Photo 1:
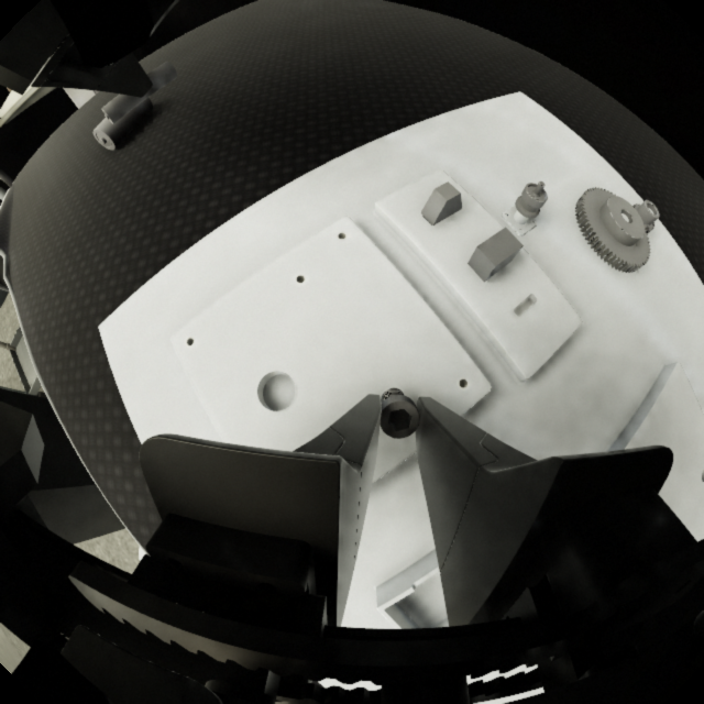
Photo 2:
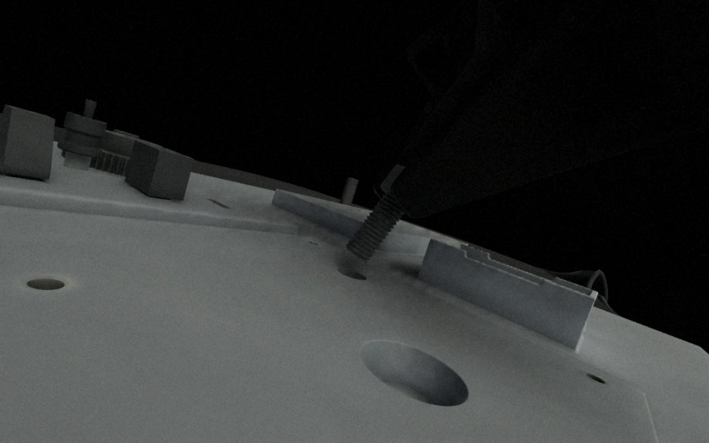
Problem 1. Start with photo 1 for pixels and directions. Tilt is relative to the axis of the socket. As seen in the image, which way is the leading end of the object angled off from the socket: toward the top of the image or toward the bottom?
top

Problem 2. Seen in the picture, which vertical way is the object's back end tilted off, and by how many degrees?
Down, 20.6°
